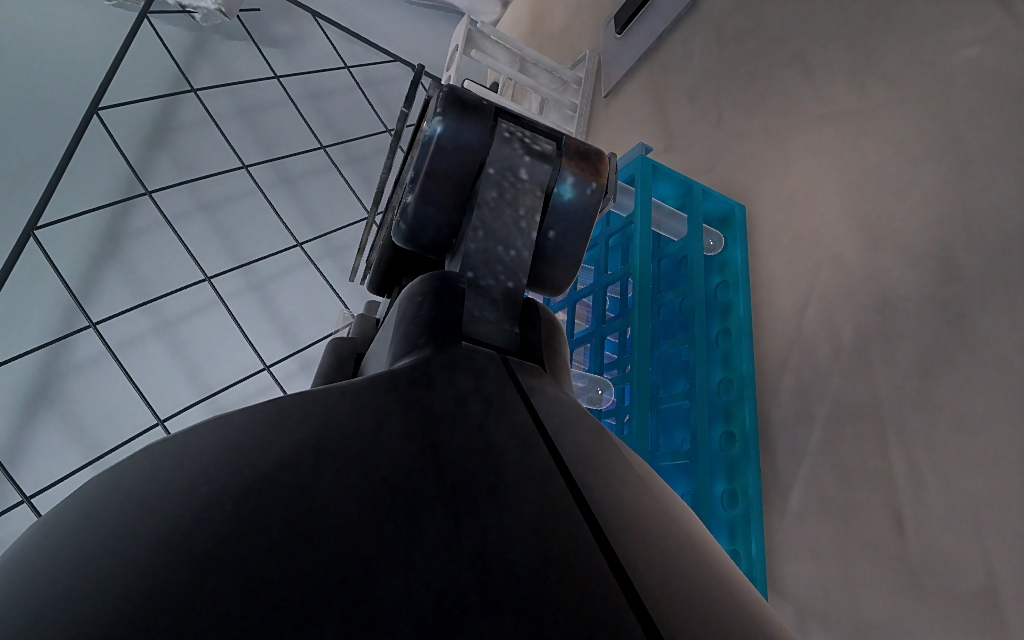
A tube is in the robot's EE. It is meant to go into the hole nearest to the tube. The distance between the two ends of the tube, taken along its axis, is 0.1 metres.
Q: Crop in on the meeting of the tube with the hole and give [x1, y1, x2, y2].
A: [540, 310, 670, 440]
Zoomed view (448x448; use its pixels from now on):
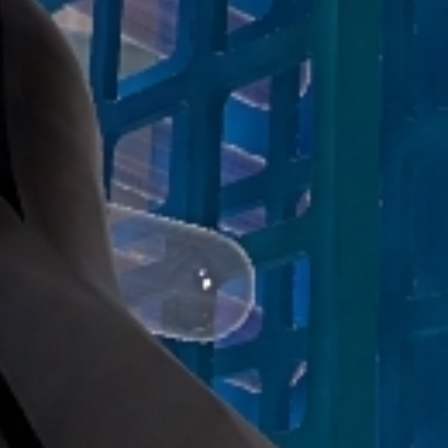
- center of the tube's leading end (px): [243, 296]
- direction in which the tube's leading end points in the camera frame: [0.87, 0.26, 0.42]
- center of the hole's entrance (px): [249, 349]
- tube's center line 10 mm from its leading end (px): [166, 277]
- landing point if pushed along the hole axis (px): [261, 301]
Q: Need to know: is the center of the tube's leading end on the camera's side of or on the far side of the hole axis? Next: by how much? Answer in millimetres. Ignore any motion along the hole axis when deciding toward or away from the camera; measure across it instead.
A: camera's side, 0.1 mm
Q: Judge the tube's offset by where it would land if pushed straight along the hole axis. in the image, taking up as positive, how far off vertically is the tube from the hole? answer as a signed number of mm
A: +5.3 mm
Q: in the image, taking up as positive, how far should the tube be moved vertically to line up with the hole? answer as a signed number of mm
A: -5.3 mm
